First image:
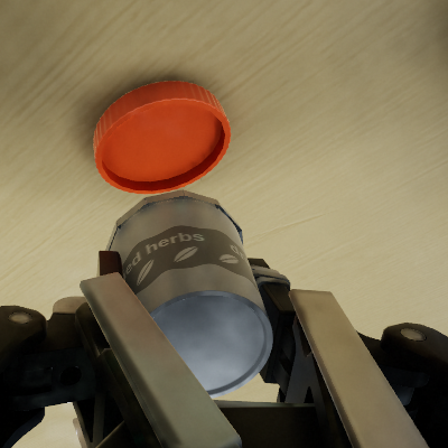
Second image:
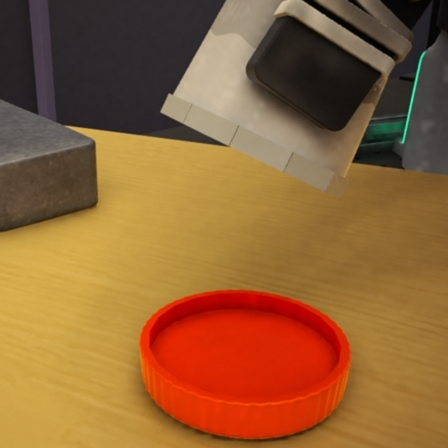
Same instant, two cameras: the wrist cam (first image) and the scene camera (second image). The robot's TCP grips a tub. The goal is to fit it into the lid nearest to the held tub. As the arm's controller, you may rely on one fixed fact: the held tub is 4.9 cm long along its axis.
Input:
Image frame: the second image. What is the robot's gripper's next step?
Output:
Tilt the tub's rear end 24° left and 16° toward the camera, pivoting on its leading end. Move the tub 0.7 mm right and 5.7 mm toward the camera. Then push it straight in.
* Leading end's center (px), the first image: [173, 253]
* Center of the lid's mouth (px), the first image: [162, 151]
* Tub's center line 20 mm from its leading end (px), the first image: [183, 286]
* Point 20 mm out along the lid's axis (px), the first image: [173, 193]
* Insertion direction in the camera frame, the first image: [-0.13, -0.86, 0.50]
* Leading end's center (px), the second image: [248, 154]
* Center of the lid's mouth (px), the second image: [243, 338]
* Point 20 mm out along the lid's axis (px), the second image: [246, 266]
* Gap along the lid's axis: 45.7 mm
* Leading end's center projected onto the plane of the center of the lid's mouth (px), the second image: [241, 326]
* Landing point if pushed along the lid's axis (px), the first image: [148, 150]
